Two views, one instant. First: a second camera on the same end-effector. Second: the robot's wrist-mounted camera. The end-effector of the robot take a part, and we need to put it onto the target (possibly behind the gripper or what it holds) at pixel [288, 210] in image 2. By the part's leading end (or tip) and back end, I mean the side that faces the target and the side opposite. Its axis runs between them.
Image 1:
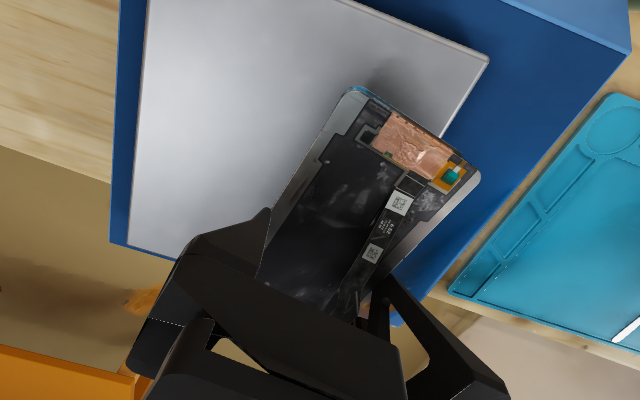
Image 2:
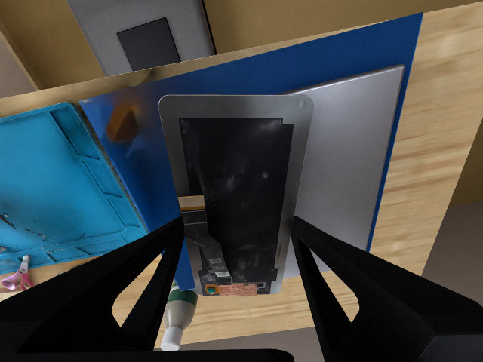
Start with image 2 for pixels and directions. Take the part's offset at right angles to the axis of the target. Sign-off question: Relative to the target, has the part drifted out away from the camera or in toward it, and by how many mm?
In toward the camera, 21.1 mm
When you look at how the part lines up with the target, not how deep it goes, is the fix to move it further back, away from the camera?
Yes
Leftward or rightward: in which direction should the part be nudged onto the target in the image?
Rightward
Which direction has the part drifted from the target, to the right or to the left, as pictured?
It has drifted to the left.
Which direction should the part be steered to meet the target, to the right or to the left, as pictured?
It should be steered to the right.
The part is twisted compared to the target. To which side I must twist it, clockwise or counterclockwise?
Counterclockwise
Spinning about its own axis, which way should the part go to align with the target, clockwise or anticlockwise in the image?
It should go anticlockwise.
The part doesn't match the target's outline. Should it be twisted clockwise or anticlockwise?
anticlockwise
